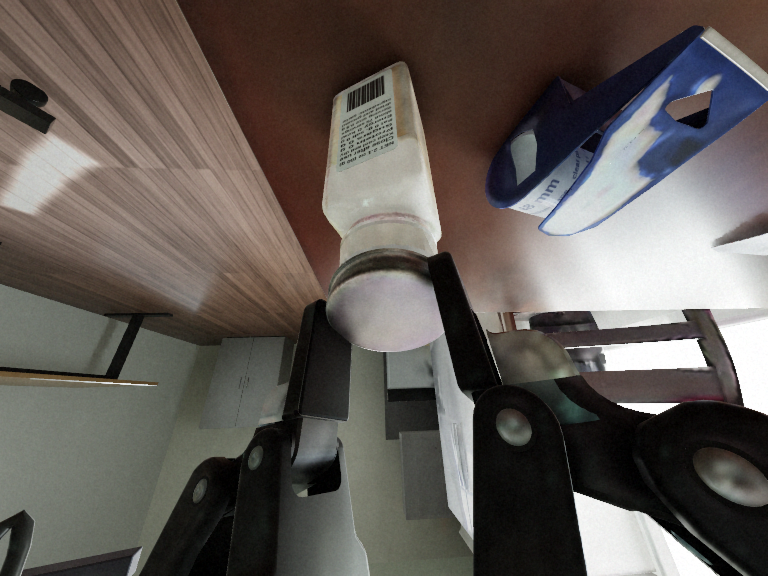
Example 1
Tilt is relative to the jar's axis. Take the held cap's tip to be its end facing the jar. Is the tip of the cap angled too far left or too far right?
Too far right
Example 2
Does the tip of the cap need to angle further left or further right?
Further left
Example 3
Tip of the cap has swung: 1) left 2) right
2
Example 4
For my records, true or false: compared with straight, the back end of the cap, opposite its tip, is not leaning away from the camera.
True
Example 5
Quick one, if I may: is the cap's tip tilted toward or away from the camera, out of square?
Away
